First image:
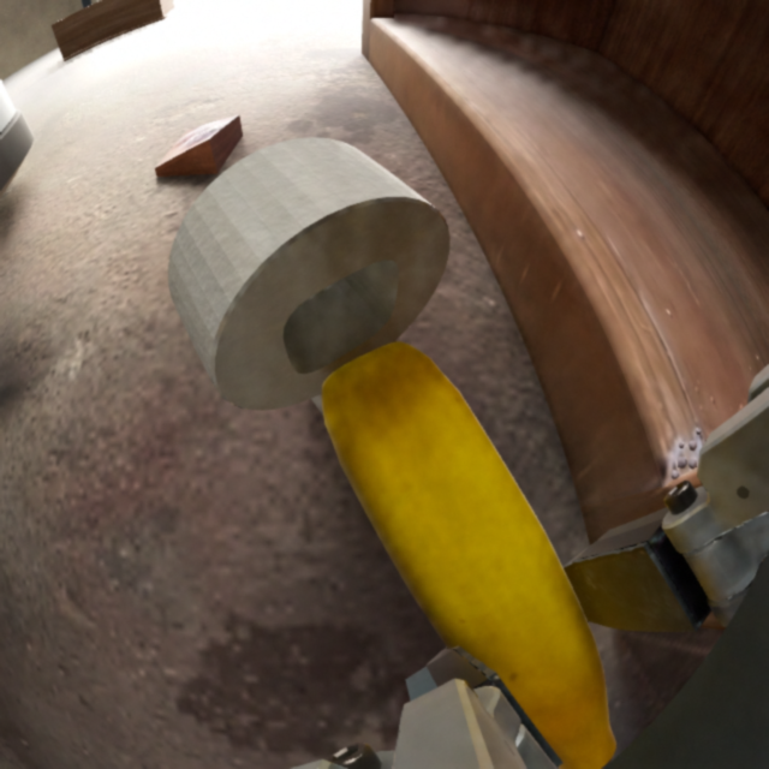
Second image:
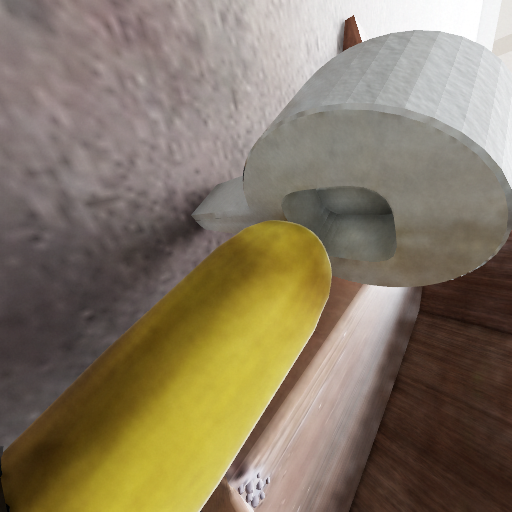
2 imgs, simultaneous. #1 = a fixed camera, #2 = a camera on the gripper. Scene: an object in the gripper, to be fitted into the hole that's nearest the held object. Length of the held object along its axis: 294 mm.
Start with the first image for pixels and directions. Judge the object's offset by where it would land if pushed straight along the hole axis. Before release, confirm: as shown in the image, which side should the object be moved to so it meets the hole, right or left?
Right
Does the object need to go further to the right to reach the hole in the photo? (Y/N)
Y
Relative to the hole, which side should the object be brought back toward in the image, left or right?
Right
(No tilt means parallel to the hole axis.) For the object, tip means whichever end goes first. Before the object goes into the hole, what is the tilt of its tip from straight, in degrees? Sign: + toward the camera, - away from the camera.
+4°
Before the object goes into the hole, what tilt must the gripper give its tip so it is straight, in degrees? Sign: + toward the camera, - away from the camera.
-4°
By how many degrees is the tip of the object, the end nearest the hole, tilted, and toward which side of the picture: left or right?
9° to the right
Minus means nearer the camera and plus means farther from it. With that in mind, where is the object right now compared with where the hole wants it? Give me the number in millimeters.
+6.8 mm
